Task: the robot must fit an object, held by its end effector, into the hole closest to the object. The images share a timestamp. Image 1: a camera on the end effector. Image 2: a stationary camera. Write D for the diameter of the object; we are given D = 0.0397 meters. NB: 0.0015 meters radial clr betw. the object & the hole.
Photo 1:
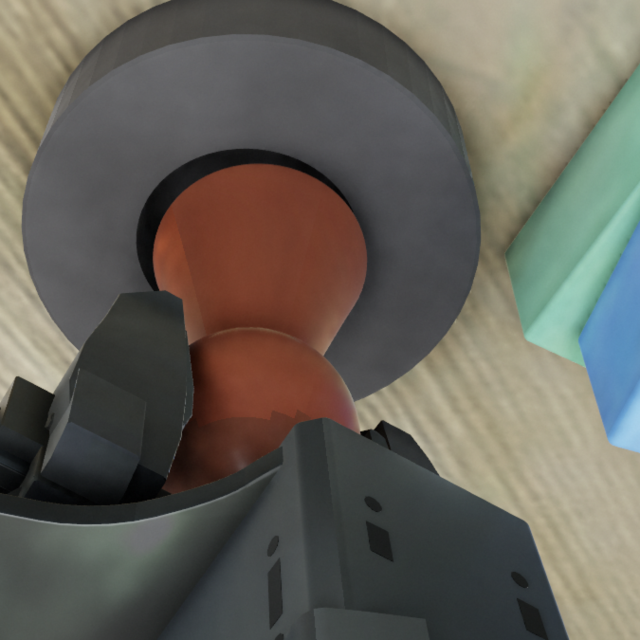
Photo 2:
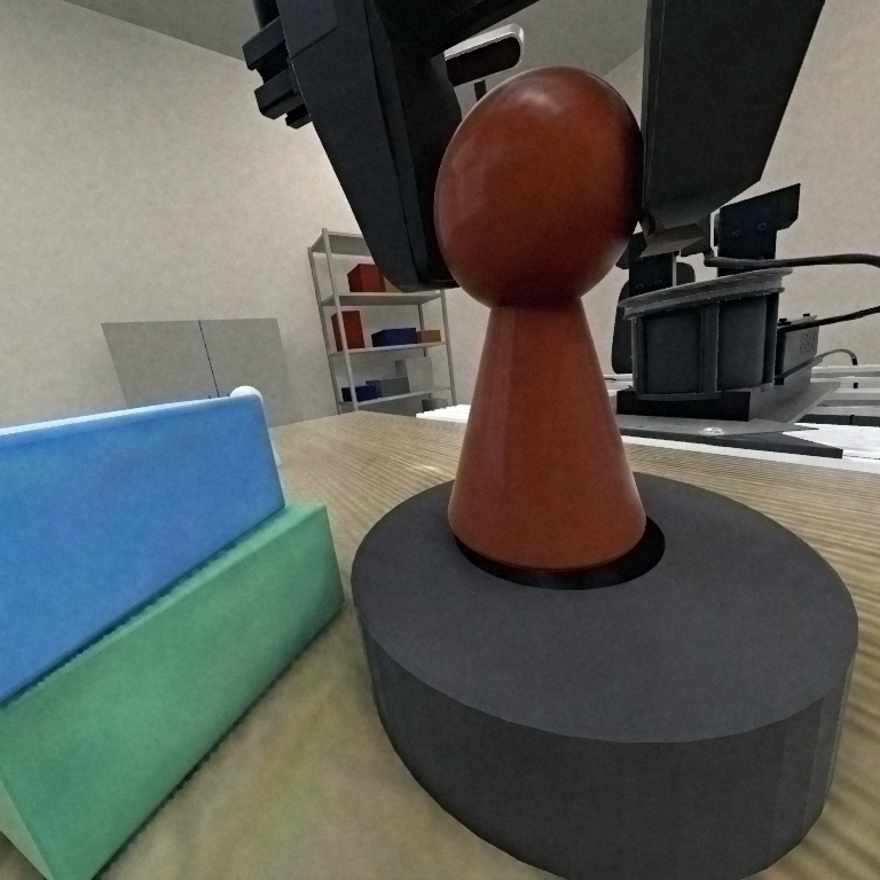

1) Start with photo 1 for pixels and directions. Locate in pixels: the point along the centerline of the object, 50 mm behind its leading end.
(250, 411)
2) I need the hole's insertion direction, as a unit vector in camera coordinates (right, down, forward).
[0.08, -0.51, 0.85]
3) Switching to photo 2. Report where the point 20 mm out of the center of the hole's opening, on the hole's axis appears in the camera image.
(546, 439)
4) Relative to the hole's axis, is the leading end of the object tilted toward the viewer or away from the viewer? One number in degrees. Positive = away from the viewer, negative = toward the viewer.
5.9
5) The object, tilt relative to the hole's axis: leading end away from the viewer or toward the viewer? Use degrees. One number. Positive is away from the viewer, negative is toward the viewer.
5.9
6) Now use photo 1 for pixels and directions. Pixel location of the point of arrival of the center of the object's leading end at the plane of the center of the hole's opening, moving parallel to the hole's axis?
(260, 245)
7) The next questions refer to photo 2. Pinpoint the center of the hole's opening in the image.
(550, 526)
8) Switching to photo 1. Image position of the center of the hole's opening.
(247, 246)
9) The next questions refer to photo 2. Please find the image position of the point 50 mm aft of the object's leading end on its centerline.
(533, 255)
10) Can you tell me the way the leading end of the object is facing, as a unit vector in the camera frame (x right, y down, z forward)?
[0.12, 0.94, 0.33]
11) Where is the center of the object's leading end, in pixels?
(539, 511)
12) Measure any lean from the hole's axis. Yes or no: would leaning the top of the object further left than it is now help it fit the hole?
yes
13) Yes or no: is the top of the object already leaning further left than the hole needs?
no
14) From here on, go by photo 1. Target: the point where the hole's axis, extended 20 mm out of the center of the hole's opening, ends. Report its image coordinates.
(243, 309)
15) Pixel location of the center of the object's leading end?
(259, 258)
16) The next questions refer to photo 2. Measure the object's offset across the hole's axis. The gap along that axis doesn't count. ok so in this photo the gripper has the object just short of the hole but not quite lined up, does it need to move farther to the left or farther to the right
farther to the right
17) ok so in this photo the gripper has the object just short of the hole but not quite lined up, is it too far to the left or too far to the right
too far to the left
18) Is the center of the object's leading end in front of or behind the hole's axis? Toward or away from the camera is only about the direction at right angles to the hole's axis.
In front
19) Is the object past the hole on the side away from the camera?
No
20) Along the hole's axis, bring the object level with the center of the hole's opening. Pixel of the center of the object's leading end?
(540, 528)
